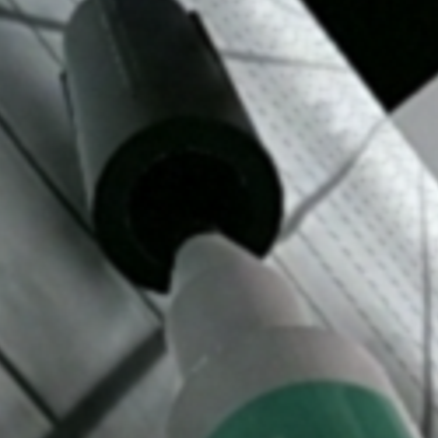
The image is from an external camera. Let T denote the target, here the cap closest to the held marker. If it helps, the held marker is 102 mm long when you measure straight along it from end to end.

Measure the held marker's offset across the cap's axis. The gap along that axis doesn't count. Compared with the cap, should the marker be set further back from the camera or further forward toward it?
Further back

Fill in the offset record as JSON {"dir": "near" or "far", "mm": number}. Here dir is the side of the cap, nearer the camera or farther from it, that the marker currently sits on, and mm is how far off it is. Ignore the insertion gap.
{"dir": "near", "mm": 0.7}

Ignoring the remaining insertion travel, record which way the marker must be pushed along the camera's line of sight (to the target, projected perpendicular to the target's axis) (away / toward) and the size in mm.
Away, 0.7 mm

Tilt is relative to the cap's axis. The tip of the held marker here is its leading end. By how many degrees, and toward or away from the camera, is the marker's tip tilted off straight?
2.6 degrees, toward the camera.

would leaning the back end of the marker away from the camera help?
no

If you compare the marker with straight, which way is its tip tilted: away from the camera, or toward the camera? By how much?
Toward the camera, 2.6 degrees

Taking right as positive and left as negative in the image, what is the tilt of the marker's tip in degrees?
-2.1°

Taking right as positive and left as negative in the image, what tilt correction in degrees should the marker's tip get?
2.1°

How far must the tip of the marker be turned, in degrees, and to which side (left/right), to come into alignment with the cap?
2.1 degrees, right
